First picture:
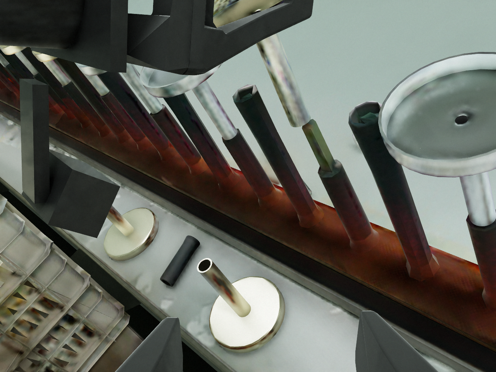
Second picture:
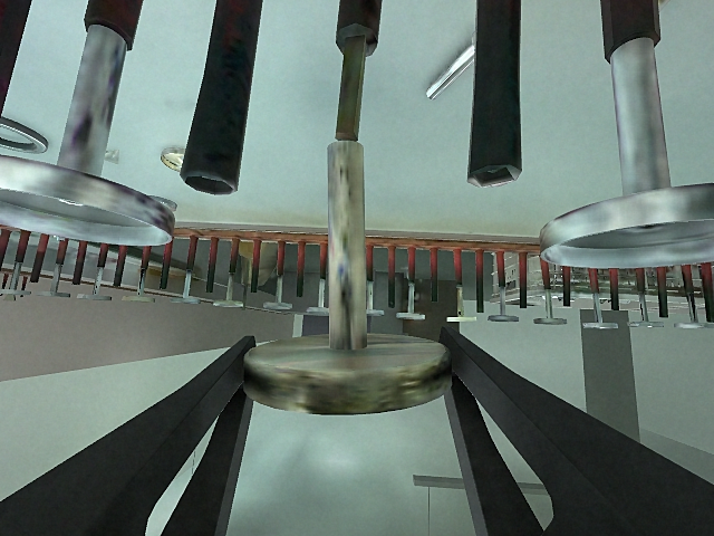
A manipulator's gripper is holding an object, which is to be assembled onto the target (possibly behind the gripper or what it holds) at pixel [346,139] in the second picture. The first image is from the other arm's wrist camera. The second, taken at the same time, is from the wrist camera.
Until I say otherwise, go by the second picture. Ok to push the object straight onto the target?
No. Swing the object's rear end 4° to the left and 6° toward the viewer, pivoting on its leading end. Shift the object 3.7 mm away from the viewer. Then push it straight on.
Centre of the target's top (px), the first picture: [308, 123]
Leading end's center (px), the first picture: [300, 120]
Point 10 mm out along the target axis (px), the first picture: [301, 110]
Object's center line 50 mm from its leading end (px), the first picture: [268, 42]
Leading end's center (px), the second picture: [345, 148]
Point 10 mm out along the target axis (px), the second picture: [345, 165]
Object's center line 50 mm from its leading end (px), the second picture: [347, 295]
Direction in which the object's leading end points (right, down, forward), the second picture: [-0.02, -1.00, 0.06]
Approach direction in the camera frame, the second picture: [0.05, -0.98, 0.18]
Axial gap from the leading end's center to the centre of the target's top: 5.7 mm
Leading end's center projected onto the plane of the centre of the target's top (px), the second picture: [346, 133]
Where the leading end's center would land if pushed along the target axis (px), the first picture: [304, 127]
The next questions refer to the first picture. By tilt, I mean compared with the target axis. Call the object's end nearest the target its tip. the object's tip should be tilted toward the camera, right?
no
